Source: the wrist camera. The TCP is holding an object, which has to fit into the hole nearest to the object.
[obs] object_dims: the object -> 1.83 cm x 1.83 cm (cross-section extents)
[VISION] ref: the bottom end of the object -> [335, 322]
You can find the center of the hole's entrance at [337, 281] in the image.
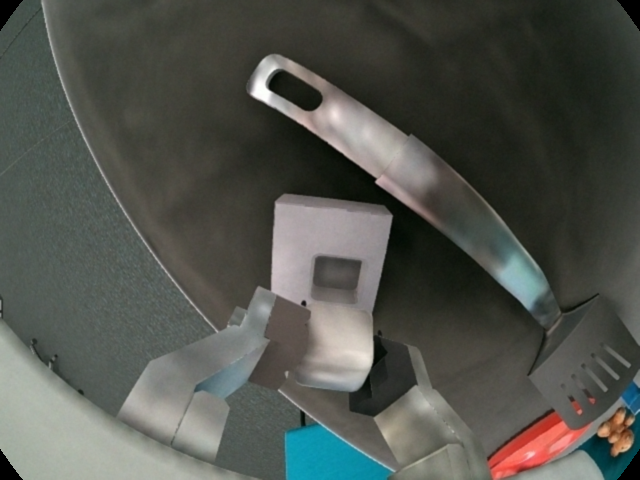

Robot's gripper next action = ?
Tilt the object's rear end 4° right and 15° to the near side, pivoting on its leading end. Then guide it straight in.
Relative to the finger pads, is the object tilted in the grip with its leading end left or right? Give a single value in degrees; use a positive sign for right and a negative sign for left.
0
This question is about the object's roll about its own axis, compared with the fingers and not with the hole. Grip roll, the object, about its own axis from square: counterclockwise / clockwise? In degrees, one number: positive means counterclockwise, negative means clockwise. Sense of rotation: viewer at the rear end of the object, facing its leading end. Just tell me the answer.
21
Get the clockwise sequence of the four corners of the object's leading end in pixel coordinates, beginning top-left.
[306, 298], [372, 306], [361, 341], [304, 334]
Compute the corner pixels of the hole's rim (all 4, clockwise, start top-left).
[314, 254], [367, 260], [358, 305], [309, 299]
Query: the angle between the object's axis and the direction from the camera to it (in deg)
52
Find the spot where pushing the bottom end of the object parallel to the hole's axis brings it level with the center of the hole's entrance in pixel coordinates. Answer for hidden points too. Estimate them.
[336, 280]
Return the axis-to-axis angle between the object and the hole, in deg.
15
